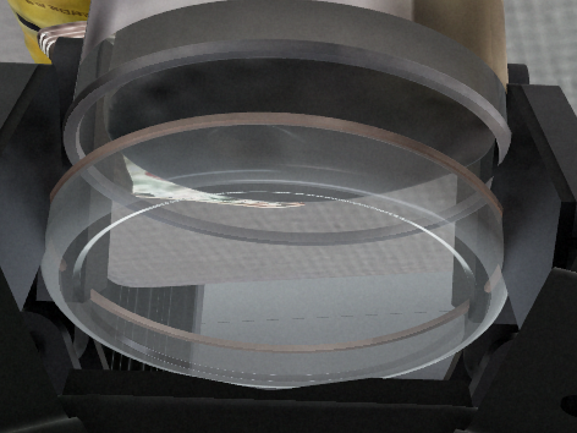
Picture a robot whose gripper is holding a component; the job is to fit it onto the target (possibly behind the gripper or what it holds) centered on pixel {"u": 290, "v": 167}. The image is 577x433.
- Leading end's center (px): (278, 247)
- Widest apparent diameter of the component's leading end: 469 px
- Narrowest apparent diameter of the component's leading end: 235 px
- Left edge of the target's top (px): (62, 157)
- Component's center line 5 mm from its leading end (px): (276, 279)
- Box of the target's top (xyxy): [63, 52, 516, 249]
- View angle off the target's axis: 65°
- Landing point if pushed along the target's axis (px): (280, 199)
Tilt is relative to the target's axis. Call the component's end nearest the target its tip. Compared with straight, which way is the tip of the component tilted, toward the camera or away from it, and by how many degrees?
Away from the camera, 8°
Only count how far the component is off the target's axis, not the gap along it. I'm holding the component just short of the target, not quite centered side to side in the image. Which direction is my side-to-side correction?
Rightward.
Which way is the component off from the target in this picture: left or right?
left
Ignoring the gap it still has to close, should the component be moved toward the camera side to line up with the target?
Yes
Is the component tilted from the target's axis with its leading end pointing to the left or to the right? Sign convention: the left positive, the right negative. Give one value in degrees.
0
